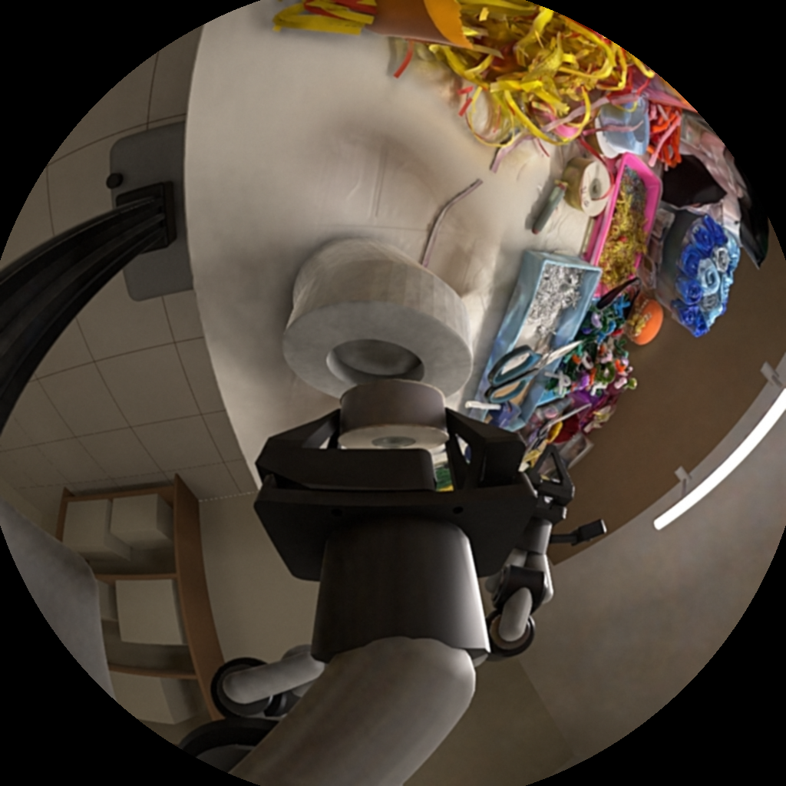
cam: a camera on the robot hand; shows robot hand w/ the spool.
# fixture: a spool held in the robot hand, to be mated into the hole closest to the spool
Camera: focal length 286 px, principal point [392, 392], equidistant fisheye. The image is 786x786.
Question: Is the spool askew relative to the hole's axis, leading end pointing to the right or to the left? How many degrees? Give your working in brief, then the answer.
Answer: Leading end at [392, 403]
20 mm back along its center line: [393, 432]
If it were straight, that would be at [389, 431]
The difference has a component of 3.8 px to the right
At about 1.58 px/mm, that's 3.8 / 1.58 = 2.4 mm
Its rear end leans asin(2.4 / 20) = 7° that way, so its leading end points to the left
Answer: Left, 7 degrees
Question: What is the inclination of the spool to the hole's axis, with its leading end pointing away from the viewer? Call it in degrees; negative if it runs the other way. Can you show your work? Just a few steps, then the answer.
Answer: If it were straight, the spool would be seen about 66° from end-on
It's seen about 68° from end-on
Its rear end leans 68 - 66 = 2° away from the viewer, so its leading end points toward the viewer
Answer: -2
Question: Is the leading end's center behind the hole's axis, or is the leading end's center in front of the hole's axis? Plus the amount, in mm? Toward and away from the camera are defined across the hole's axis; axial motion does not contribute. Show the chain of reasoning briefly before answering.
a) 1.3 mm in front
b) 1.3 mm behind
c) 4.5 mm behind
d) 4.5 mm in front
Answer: Leading end at [392, 403], hole at [375, 369]
Gap along the axis ≈ 26.8 mm
Pushed straight in, it lands at [396, 368]
Its miss has a component of 3.3 px toward the viewer
Scale that way ≈ 0.73 px/mm
Offset = 3.3 / 0.73 = 4.5 mm
Answer: d
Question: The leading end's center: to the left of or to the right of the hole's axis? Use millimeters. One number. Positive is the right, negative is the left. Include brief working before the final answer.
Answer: Leading end at [392, 403], hole at [375, 369]
Gap along the axis ≈ 26.8 mm
Pushed straight in, it lands at [396, 368]
Its miss has a component of 20.5 px to the right
Scale that way ≈ 1.42 px/mm
Offset = 20.5 / 1.42 = 14.4 mm
Answer: 14.4
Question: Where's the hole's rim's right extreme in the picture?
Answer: [424, 375]
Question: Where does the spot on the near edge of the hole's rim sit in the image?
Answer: [377, 339]
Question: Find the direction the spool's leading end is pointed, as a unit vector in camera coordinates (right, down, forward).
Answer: [-0.02, -0.91, 0.41]
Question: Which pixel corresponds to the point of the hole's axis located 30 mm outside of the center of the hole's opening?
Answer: [369, 407]
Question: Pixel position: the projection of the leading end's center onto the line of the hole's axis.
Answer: [370, 403]
